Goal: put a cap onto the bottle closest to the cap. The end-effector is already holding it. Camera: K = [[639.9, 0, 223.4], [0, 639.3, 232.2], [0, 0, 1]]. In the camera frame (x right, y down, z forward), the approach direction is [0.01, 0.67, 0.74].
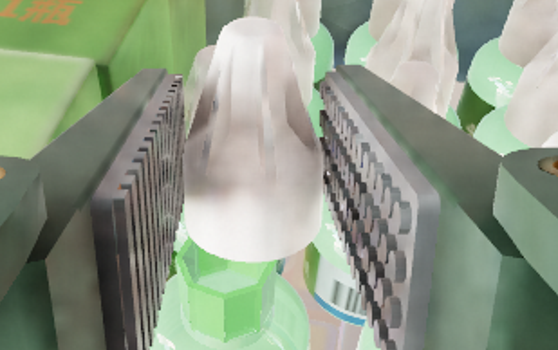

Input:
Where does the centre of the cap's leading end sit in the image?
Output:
x=253, y=217
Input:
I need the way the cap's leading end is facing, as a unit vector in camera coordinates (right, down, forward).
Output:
[0.03, 0.77, 0.63]
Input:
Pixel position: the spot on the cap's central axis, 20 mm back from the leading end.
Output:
x=252, y=130
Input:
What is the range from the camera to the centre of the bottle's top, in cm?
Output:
13.6 cm
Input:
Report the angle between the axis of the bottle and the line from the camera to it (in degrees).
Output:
40
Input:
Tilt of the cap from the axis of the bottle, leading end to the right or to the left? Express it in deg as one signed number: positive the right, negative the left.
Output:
+1
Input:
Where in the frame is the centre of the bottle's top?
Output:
x=226, y=258
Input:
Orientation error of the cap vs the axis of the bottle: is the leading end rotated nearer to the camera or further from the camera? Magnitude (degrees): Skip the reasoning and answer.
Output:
8° nearer
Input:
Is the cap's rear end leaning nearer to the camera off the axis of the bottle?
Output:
no
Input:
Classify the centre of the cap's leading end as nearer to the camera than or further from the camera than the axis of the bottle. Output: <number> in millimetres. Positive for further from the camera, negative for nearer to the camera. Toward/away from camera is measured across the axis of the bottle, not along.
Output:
+0.6
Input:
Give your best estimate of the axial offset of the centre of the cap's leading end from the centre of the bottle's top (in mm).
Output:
11.9
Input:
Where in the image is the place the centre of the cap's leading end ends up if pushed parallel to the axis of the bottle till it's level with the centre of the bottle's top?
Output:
x=251, y=256
